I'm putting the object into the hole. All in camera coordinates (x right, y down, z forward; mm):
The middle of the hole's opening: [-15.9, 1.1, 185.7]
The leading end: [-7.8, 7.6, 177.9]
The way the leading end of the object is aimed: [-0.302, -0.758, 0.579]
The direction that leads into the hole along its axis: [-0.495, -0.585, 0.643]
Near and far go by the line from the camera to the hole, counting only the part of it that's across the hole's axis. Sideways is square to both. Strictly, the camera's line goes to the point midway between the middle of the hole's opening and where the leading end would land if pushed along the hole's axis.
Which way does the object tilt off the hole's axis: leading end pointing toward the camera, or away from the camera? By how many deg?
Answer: toward, 4.5°
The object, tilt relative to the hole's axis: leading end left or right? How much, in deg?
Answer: right, 14.7°
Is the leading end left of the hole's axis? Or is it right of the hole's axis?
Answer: right
